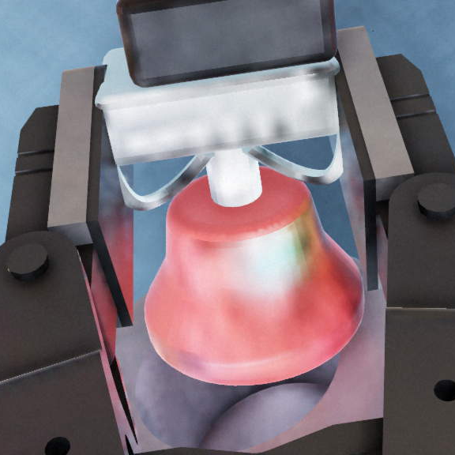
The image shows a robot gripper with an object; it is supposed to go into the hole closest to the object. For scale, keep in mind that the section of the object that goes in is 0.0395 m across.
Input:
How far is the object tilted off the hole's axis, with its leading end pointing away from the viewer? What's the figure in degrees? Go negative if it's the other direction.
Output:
-4.6

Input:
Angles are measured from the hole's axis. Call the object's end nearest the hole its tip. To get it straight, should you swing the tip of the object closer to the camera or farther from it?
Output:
farther

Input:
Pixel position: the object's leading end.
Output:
[257, 318]

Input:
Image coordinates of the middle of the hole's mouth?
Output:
[235, 363]

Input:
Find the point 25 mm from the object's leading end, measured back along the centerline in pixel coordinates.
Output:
[238, 200]

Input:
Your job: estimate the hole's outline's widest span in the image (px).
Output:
216

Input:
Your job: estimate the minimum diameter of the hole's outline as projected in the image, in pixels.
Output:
153

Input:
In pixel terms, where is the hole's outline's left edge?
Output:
[137, 409]

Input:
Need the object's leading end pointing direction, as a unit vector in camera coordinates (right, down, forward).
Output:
[0.13, 0.84, 0.52]

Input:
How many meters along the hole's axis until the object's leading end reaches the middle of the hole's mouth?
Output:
0.009 m

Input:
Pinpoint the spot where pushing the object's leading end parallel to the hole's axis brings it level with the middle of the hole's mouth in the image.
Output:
[271, 352]

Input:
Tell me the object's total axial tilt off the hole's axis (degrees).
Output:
12.5
